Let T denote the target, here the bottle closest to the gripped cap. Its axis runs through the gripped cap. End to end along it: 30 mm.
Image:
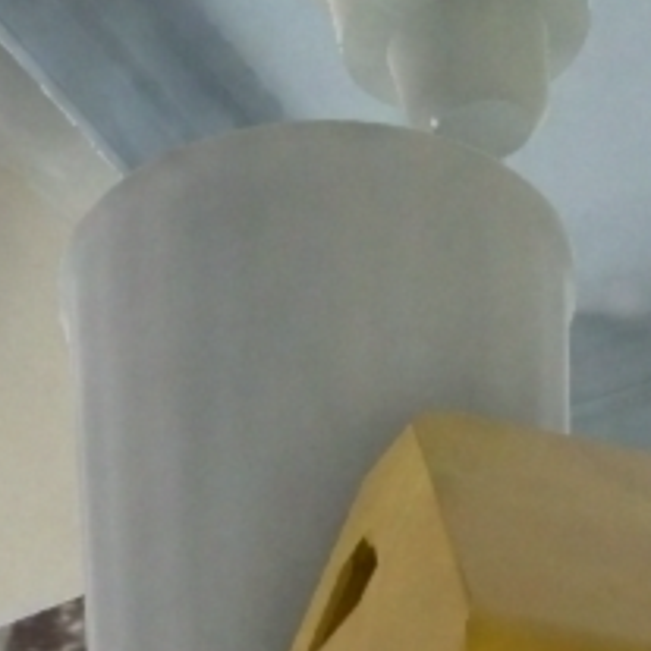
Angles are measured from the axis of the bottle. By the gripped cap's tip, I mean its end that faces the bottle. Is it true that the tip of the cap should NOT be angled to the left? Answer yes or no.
no
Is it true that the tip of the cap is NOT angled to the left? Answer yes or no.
yes
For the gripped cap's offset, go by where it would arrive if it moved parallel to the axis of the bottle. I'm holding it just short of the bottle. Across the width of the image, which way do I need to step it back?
To the right.
